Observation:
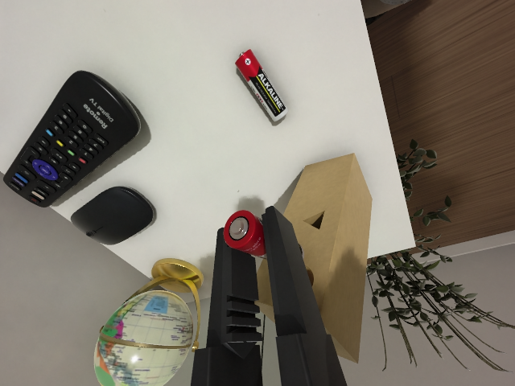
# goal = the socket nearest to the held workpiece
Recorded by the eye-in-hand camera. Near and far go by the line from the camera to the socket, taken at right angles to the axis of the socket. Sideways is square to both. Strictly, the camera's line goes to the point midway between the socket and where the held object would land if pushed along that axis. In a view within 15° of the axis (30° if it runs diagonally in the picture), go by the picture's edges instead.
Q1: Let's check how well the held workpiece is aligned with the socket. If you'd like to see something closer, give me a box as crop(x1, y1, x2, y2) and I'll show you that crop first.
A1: crop(200, 190, 360, 350)
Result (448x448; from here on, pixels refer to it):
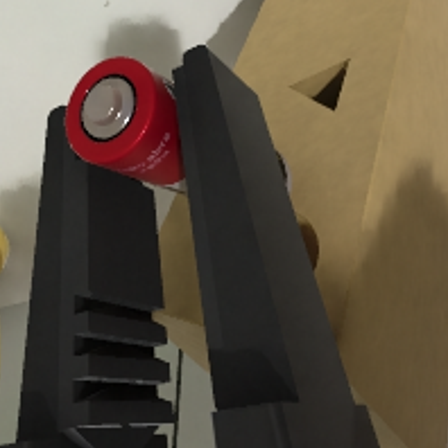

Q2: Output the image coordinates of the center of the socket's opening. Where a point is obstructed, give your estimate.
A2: (270, 254)

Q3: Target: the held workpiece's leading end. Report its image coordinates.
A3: (258, 181)

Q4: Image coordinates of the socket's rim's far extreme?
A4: (246, 222)

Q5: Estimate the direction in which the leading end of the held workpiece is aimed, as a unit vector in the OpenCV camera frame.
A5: [0.52, 0.43, 0.74]

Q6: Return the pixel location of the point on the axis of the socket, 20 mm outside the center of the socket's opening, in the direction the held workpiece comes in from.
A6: (215, 189)

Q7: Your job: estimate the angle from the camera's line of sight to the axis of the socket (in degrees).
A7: 39 degrees

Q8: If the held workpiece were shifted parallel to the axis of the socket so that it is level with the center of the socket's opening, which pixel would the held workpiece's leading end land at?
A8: (270, 197)

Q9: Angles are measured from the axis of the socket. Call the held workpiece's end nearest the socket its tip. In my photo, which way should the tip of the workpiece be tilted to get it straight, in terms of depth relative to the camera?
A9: Toward the camera

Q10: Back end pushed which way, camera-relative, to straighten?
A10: Away from the camera.

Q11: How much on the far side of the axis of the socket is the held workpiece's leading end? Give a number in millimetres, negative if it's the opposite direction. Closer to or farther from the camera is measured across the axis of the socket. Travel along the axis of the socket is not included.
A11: 9.6
